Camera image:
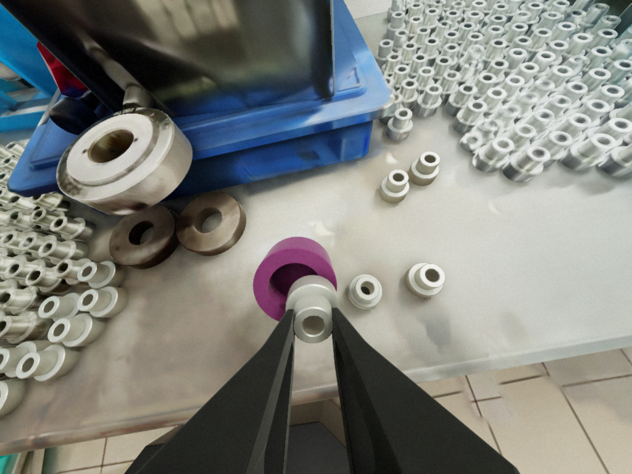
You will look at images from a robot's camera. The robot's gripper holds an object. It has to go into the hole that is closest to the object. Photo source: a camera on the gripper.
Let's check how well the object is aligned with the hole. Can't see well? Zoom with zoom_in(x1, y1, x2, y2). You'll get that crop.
zoom_in(240, 230, 390, 380)
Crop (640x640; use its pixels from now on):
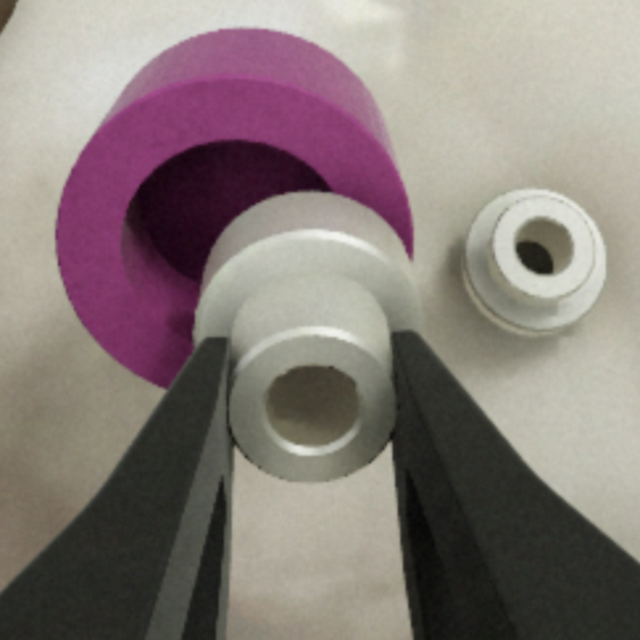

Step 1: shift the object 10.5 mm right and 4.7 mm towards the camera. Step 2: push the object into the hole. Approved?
Not yet. That move goes the wrong way. Shift the object 10.5 mm left and 4.7 mm towards the camera. Then guide it straight in.

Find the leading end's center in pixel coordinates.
(308, 289)

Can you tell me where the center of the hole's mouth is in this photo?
(235, 247)

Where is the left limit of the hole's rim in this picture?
(120, 241)

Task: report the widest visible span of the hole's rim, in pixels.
229 px

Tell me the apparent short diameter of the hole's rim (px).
208 px

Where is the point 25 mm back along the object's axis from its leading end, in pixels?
(312, 404)

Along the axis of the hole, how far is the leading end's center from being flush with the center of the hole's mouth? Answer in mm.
2.0 mm

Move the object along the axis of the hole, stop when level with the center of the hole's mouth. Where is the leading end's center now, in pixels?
(308, 282)
